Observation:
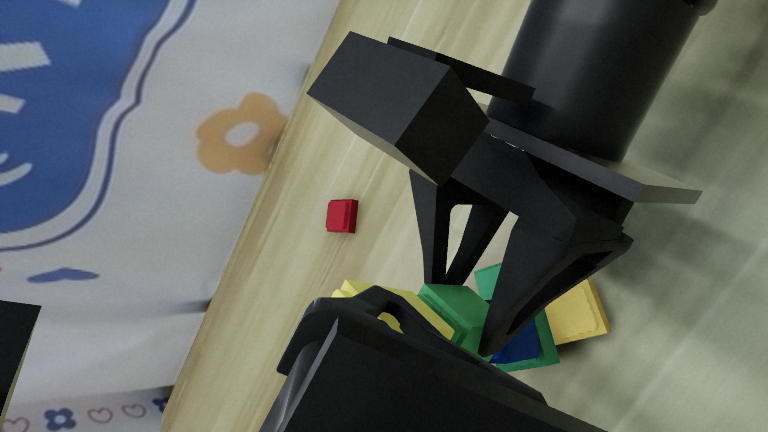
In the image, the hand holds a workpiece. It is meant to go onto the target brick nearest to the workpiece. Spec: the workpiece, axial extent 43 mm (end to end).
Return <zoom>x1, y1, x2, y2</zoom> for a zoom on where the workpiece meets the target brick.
<zoom>330, 260, 500, 430</zoom>
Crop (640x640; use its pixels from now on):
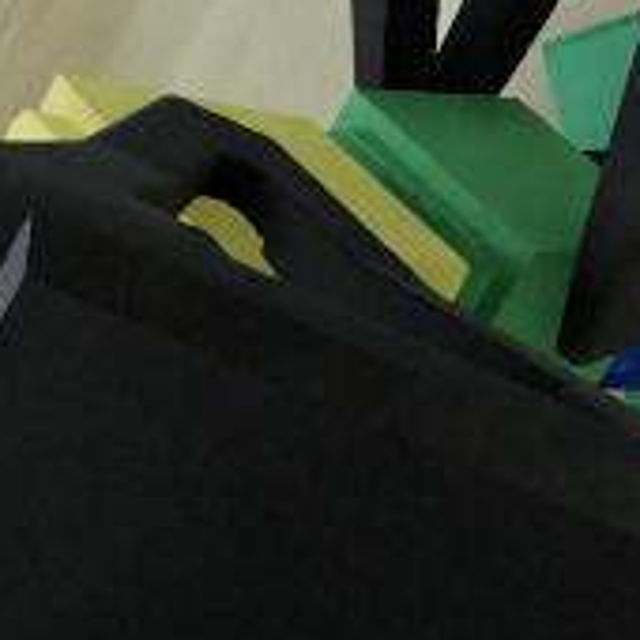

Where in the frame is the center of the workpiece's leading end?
[330, 305]

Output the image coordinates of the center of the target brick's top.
[350, 274]

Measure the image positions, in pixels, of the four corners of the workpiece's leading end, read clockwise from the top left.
[312, 117], [475, 267], [350, 512], [206, 338]

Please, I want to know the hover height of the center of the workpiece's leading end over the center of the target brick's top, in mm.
3.5

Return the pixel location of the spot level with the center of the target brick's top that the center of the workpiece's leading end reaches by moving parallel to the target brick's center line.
[349, 303]

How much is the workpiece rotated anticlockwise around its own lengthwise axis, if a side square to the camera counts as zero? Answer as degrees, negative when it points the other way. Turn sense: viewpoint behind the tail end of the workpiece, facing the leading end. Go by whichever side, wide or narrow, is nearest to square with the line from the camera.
-31

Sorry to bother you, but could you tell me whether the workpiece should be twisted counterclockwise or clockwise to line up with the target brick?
Clockwise

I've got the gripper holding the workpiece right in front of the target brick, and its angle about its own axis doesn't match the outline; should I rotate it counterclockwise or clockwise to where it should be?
Rotate it 6° clockwise.

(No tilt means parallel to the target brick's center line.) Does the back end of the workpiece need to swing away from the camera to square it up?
No

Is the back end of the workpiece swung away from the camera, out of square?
Yes

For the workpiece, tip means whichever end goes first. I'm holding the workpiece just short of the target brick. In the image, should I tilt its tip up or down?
Up

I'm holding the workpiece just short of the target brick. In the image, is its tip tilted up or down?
Down

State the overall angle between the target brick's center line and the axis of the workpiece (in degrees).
9
